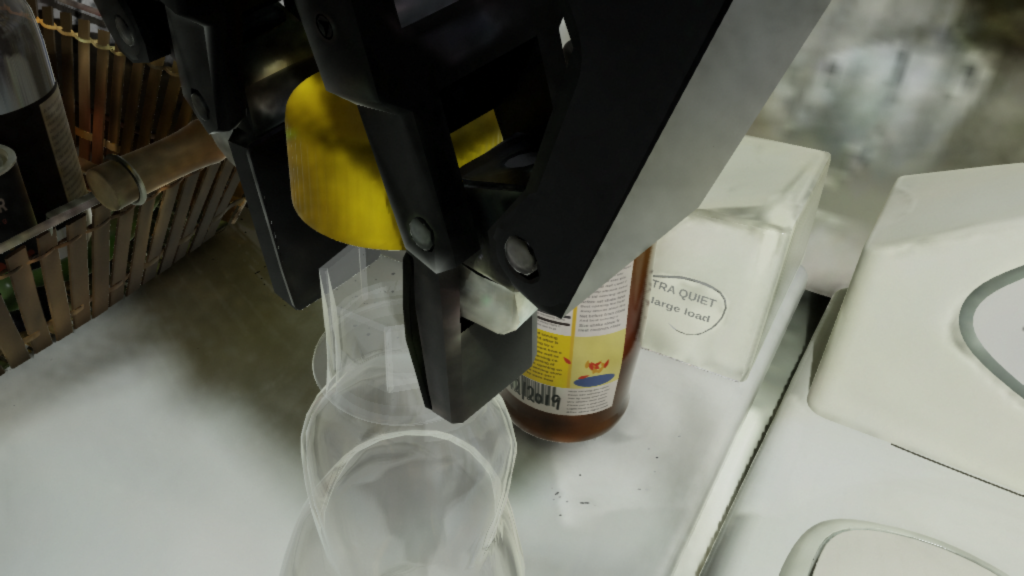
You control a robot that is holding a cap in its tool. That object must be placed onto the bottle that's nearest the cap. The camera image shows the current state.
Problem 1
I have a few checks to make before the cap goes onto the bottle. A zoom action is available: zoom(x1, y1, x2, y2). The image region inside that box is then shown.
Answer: zoom(280, 110, 600, 430)
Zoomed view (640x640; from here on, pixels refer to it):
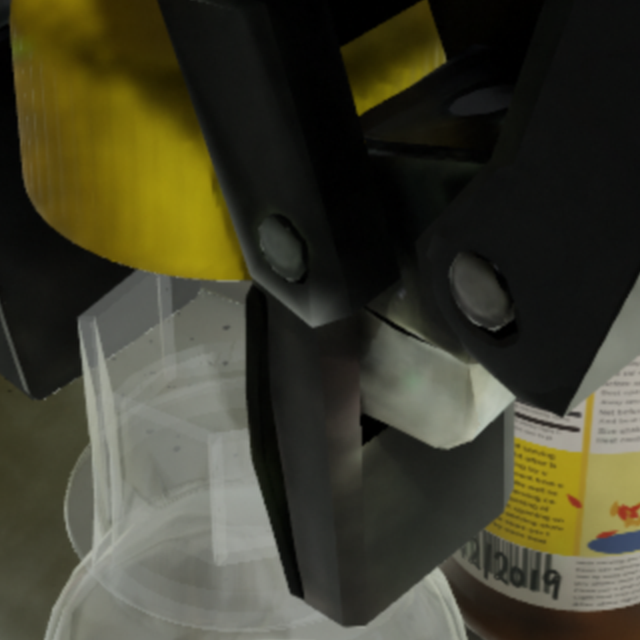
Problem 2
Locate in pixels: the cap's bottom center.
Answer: (239, 164)
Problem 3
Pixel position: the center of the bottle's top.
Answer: (248, 334)
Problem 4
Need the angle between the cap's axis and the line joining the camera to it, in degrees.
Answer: 59°
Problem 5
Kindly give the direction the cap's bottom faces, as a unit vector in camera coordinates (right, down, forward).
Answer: [-0.05, 0.80, 0.60]
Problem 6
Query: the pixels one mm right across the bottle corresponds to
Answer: 11.8
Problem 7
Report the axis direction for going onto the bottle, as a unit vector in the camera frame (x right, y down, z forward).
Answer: [-0.05, 0.79, 0.61]
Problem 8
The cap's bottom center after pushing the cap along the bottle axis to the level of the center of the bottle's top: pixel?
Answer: (243, 303)
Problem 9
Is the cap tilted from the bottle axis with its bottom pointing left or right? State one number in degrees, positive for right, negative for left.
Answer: 0
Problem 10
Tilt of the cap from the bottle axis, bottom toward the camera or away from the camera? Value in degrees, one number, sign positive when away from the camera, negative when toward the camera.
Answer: 0
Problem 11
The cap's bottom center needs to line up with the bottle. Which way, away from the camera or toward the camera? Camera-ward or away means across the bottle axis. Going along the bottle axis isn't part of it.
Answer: toward
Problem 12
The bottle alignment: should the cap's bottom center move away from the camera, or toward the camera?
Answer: toward
